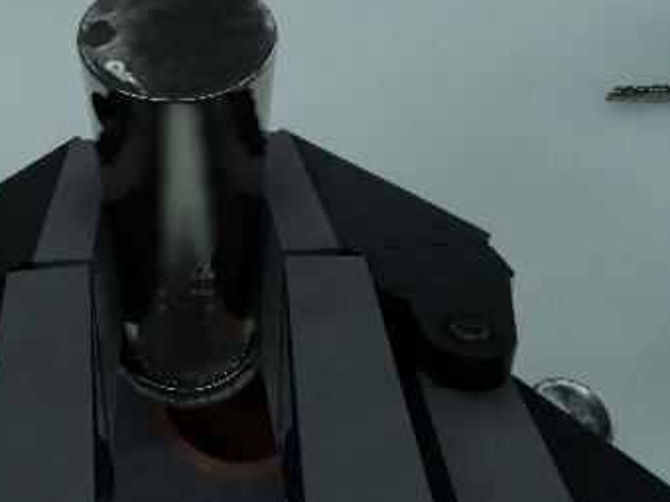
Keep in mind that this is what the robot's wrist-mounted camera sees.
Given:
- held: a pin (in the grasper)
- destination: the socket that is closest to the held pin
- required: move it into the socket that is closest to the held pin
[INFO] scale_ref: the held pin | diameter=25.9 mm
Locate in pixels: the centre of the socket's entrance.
[238, 387]
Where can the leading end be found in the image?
[188, 337]
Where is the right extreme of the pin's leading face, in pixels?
[266, 340]
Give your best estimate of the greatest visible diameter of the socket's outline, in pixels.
152
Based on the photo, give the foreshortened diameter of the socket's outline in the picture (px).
141
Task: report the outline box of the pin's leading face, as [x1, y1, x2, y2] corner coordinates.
[110, 272, 266, 411]
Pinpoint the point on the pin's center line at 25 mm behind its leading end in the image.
[185, 254]
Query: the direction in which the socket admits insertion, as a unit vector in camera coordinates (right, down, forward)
[0.01, 0.60, 0.80]
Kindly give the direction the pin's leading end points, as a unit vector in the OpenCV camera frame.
[0.01, 0.60, 0.80]
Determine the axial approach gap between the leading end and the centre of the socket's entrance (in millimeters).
15
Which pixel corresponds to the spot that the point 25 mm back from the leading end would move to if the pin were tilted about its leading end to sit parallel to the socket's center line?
[186, 253]
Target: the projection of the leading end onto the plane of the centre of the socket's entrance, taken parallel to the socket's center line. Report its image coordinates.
[189, 376]
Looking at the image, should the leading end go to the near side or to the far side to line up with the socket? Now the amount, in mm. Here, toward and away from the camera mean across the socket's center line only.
2 mm to the near side
